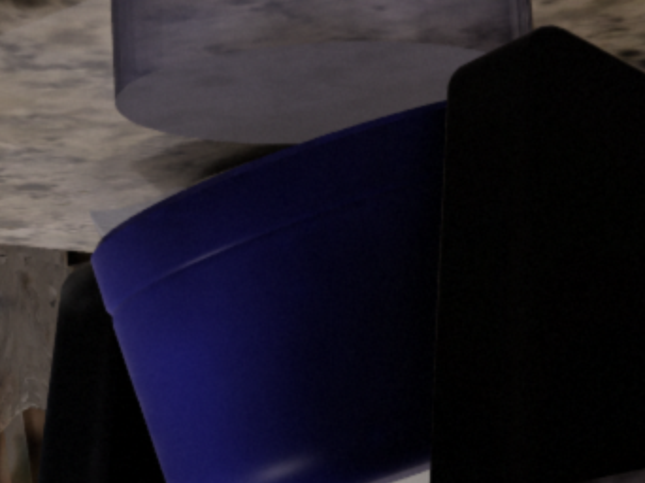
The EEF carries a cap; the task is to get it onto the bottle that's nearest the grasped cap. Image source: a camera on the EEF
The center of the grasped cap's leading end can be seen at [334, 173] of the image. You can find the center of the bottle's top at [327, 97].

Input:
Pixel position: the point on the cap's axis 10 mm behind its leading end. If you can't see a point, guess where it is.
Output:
[387, 330]
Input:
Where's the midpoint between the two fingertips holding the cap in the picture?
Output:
[402, 205]
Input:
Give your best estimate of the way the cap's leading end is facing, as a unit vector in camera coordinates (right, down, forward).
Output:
[-0.33, -0.93, 0.16]
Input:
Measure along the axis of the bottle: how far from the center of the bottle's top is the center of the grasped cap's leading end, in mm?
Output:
4.9 mm
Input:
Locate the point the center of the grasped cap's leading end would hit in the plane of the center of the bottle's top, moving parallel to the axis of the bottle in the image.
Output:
[330, 95]
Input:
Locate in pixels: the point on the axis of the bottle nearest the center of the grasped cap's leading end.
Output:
[331, 175]
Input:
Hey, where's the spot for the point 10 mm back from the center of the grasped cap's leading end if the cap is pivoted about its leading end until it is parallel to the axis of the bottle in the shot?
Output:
[343, 337]
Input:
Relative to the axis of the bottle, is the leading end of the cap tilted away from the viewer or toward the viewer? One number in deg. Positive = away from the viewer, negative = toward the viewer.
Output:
-3
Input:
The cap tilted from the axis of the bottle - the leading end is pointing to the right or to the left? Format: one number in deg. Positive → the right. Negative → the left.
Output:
-15
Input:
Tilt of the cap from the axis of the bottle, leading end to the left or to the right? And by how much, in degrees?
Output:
15° left
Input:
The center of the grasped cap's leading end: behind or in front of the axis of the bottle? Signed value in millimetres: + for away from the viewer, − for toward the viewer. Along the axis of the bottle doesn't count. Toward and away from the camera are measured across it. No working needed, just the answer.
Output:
-0.5
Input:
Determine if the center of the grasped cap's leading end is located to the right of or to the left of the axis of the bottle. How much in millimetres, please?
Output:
0.2 mm right
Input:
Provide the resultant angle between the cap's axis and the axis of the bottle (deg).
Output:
16
